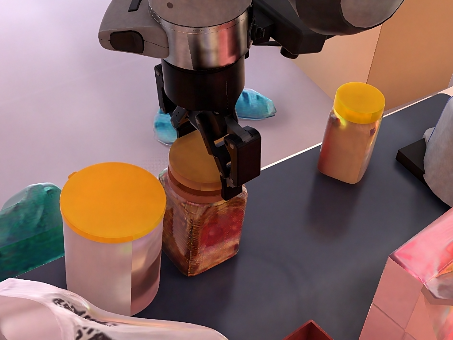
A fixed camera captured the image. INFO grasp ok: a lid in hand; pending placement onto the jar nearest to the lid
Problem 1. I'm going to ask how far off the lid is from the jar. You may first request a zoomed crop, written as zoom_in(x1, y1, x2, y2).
zoom_in(140, 90, 290, 240)
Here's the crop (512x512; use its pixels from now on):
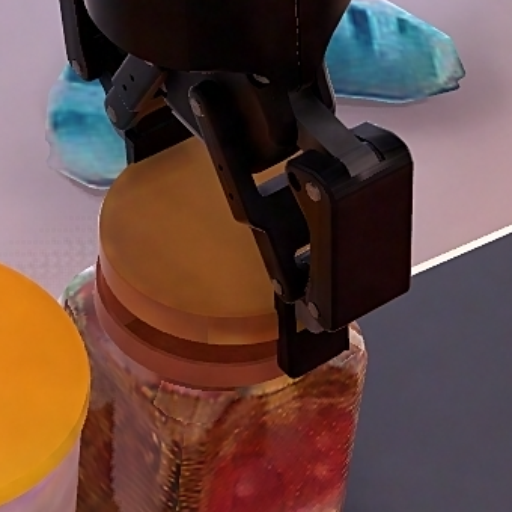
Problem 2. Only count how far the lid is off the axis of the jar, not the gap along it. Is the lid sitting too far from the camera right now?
No
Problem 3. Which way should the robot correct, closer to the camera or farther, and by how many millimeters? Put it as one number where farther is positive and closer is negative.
+4 mm
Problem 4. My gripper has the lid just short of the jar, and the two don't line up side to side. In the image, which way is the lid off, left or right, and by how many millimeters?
Right, 3 mm
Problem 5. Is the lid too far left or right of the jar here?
right
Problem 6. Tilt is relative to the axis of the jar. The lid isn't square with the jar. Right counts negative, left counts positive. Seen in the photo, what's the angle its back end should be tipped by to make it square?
-5°
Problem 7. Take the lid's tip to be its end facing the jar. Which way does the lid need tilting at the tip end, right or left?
Left
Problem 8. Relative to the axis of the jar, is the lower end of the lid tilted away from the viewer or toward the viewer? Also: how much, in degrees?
2 degrees away
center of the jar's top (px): (217, 278)
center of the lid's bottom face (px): (231, 247)
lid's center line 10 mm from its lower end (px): (231, 223)
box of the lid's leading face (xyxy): [99, 155, 363, 344]
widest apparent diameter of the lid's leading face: 264 px
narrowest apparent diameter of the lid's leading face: 189 px
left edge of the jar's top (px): (95, 265)
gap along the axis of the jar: 17 mm
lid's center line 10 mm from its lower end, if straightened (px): (234, 222)
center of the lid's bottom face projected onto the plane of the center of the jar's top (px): (227, 288)
